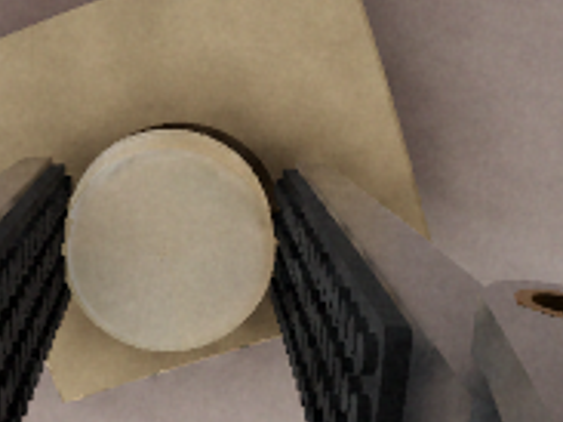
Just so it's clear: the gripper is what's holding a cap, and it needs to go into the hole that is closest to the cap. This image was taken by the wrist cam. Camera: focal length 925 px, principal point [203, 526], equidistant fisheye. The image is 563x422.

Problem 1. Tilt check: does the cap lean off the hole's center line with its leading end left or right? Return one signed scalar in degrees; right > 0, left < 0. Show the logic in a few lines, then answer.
Leading end at [169, 226]
10 mm back along its center line: [168, 242]
If it were straight, that would be at [164, 239]
The difference has a component of 4.4 px right
At about 7.11 px/mm, that's 4.4 / 7.11 = 0.6 mm
Its back end leans asin(0.6 / 10) = 3° that way, so its leading end points left
So: -3

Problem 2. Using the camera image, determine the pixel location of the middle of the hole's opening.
[180, 222]

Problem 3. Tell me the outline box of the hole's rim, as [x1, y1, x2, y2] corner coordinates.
[79, 122, 282, 319]

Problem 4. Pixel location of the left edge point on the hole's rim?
[79, 223]

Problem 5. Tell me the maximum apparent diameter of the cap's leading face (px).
200

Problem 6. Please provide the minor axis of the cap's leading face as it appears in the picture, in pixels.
190

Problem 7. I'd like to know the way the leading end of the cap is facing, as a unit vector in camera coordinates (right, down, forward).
[-0.02, -0.53, 0.85]

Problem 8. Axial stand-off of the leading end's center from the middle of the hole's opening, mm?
Can't tell exactly from nearly end-on: roughly 0 to 4 mm. A side view would settle it.

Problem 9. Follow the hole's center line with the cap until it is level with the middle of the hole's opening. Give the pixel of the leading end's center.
[169, 224]
